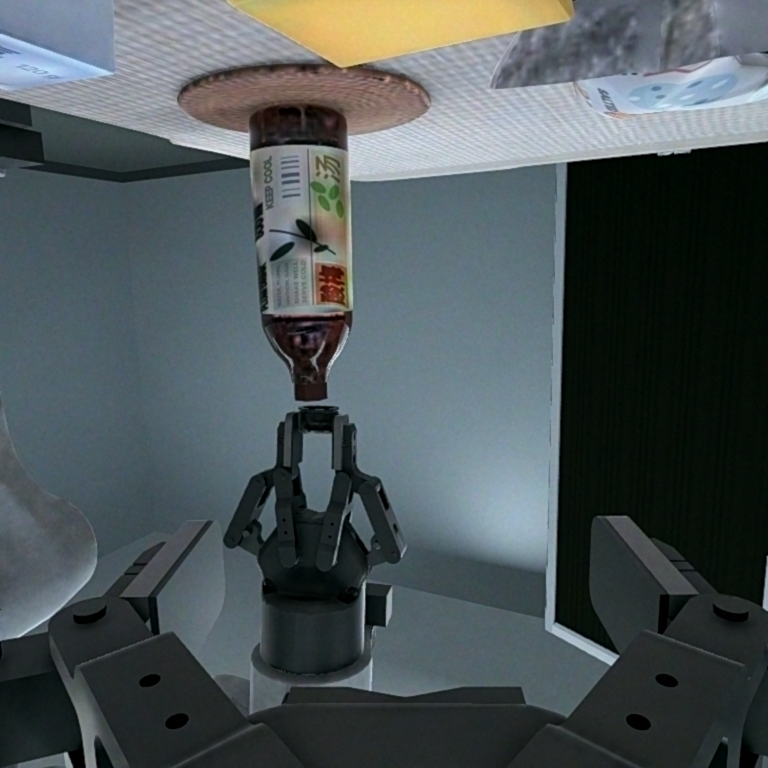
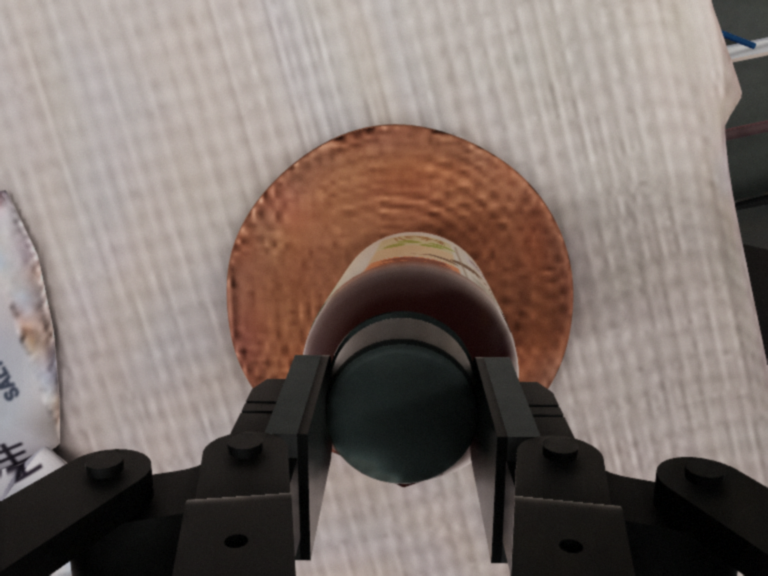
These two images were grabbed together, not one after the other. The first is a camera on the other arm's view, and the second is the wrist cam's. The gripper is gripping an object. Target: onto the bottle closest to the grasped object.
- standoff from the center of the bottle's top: 9 mm
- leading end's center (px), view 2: (402, 380)
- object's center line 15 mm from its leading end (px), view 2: (401, 410)
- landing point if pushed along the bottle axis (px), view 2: (403, 369)
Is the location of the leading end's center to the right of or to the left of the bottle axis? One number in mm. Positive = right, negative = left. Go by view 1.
5
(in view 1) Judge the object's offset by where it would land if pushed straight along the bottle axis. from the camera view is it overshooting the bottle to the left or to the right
to the right
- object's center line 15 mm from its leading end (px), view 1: (318, 427)
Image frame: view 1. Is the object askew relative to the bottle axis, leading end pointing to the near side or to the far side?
far side
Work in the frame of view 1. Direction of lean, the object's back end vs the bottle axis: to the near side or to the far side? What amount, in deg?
near side, 5.9°
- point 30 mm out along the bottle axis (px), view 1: (312, 440)
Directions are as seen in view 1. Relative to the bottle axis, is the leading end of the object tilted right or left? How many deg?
right, 3.0°
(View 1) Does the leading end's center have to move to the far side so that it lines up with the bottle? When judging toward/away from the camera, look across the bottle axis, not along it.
no
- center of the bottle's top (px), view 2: (405, 434)
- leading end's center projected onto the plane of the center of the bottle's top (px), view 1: (318, 394)
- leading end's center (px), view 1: (318, 407)
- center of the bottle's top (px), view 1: (310, 398)
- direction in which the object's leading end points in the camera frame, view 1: [0.02, -1.00, -0.07]
